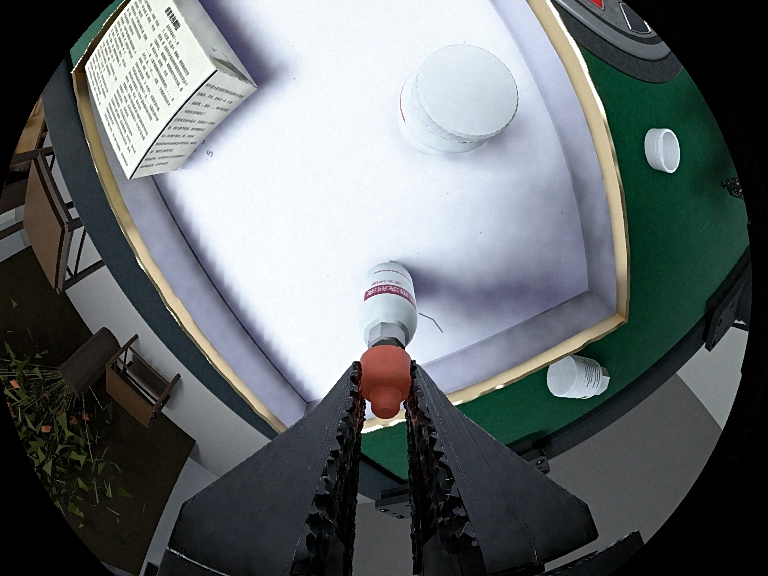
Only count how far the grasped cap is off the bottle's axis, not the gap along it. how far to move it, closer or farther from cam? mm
closer, 2 mm

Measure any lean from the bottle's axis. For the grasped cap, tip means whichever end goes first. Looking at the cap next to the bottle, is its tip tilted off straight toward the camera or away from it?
Its tip is tilted off toward the camera.
